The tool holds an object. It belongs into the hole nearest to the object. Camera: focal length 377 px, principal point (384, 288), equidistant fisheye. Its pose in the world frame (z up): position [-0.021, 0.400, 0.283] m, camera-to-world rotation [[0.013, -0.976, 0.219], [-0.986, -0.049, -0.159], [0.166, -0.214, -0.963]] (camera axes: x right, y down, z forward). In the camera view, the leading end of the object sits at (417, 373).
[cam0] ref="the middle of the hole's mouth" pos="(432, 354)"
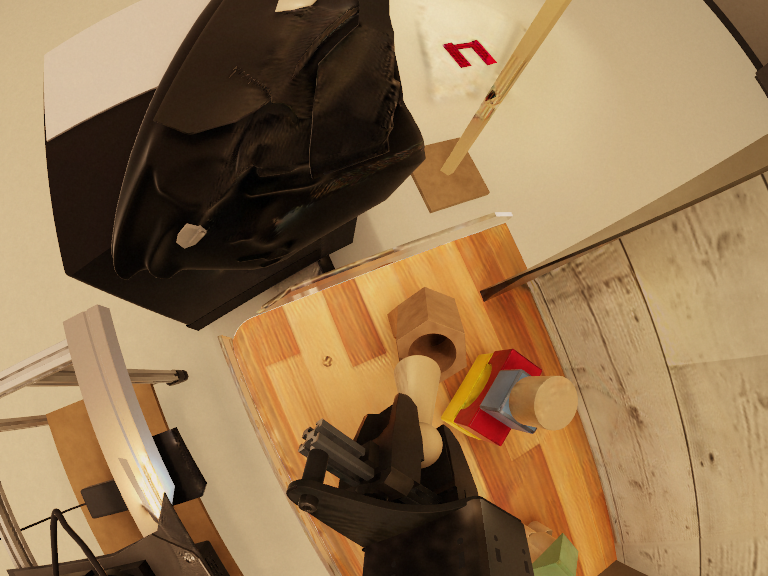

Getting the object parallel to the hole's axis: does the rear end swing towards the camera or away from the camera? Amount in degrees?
towards, 5°

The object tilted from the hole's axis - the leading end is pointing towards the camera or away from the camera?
towards

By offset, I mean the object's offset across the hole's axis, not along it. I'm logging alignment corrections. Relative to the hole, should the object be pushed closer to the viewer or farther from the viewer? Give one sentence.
It should be pushed closer to the viewer.

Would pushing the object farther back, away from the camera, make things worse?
Yes

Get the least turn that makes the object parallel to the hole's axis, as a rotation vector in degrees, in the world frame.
[0, 5, -1]

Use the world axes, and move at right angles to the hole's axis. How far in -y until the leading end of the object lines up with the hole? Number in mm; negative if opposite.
8.3

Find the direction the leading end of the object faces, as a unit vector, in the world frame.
[0.62, -0.18, -0.76]

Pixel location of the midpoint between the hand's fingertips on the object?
(411, 423)

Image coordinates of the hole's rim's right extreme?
(456, 352)

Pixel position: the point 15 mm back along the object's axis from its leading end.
(417, 392)

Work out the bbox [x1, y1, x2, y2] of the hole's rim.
[408, 333, 456, 374]

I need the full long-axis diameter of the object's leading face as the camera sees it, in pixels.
47 px

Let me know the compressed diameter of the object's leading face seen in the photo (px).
36 px

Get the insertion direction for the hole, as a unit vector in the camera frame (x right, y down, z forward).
[0.06, -0.36, 0.93]

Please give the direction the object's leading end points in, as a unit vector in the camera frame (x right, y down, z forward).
[0.06, -0.43, 0.90]

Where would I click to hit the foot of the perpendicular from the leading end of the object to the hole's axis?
(434, 370)

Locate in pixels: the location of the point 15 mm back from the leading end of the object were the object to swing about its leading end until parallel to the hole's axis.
(417, 390)

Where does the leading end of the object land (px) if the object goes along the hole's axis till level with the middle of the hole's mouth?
(416, 357)
